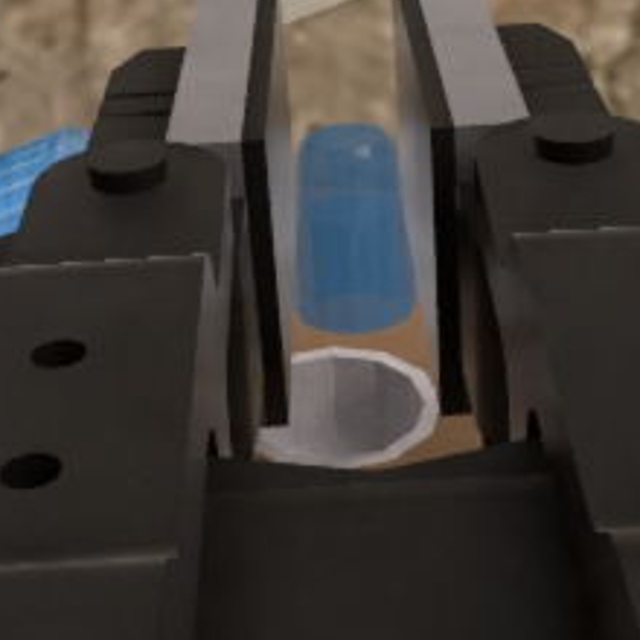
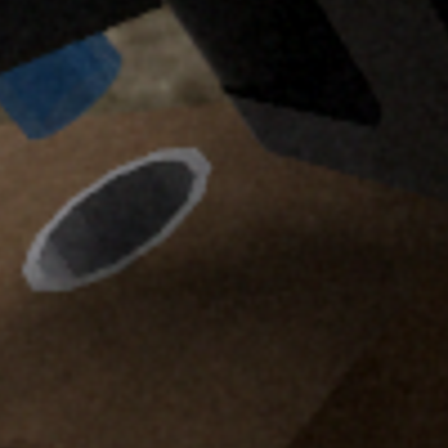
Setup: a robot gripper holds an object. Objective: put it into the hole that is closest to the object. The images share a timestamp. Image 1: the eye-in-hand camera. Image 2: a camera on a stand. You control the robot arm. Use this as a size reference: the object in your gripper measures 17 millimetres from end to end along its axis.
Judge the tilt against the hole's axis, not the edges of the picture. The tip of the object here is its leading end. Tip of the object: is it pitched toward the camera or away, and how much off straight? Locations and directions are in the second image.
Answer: Toward, 5°
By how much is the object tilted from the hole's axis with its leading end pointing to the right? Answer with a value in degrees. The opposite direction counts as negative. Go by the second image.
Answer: 6
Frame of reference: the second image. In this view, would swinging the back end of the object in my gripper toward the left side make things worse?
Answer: Yes
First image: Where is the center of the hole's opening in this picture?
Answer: (334, 405)
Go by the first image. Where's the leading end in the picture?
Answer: (355, 310)
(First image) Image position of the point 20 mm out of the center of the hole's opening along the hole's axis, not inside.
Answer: (325, 225)
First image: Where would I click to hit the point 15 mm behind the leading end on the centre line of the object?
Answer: (346, 157)
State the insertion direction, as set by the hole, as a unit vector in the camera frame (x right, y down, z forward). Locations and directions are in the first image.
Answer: [0.05, 0.87, 0.49]
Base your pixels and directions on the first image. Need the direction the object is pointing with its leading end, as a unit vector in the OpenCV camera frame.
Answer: [0.07, 0.93, 0.36]
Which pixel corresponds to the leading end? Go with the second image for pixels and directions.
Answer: (76, 99)
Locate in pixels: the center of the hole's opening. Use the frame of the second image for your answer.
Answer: (114, 219)
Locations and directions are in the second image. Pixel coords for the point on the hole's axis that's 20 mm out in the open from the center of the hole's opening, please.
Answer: (3, 49)
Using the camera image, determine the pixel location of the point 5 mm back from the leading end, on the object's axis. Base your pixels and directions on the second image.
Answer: (42, 58)
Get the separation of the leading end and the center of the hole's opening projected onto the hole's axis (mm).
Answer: 12.0 mm
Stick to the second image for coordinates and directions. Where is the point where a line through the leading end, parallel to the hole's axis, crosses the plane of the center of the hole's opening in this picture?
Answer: (140, 199)
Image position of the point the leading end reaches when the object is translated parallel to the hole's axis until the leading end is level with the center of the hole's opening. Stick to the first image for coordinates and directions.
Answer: (359, 416)
